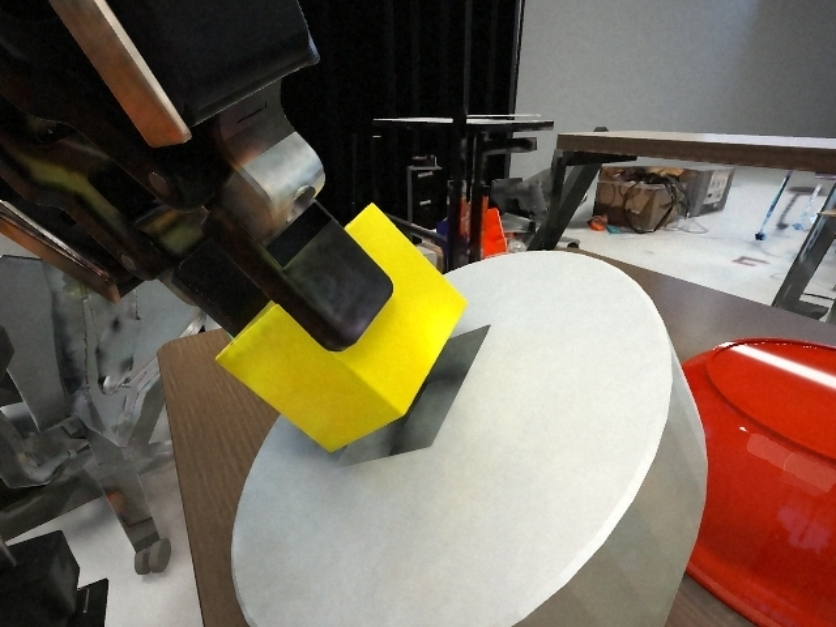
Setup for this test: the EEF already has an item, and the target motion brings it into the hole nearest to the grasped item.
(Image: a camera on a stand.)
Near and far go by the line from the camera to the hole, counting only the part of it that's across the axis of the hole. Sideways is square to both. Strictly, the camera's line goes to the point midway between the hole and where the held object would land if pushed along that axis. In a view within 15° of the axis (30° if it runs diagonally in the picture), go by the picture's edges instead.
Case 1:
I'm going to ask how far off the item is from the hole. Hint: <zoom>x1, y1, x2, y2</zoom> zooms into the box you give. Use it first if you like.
<zoom>250, 210, 550, 510</zoom>
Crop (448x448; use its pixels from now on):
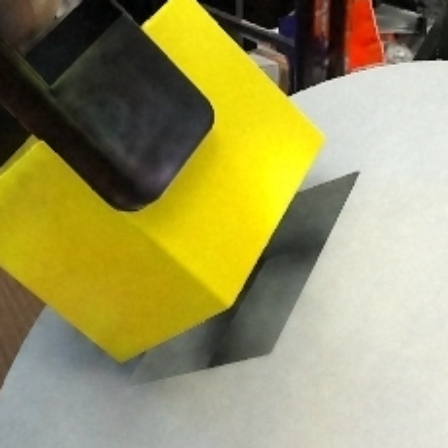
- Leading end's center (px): [227, 247]
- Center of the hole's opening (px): [247, 273]
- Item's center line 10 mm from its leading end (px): [188, 210]
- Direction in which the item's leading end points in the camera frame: [0.67, 0.68, 0.29]
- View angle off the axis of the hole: 56.0 degrees
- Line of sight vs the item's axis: 69.0 degrees
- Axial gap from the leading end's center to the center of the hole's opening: 6.2 mm
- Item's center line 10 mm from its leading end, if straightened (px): [195, 209]
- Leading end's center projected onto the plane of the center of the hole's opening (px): [245, 269]
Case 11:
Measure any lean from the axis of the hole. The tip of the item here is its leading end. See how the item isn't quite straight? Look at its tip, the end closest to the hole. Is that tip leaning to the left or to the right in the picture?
Right
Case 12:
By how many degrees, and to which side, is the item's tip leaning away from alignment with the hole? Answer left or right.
6.5 degrees, right
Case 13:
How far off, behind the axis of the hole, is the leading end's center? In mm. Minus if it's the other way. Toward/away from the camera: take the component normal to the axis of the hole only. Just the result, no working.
1.7
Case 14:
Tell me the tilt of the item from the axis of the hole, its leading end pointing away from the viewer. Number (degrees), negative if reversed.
-10.0
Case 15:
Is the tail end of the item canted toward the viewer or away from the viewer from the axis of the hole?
Away
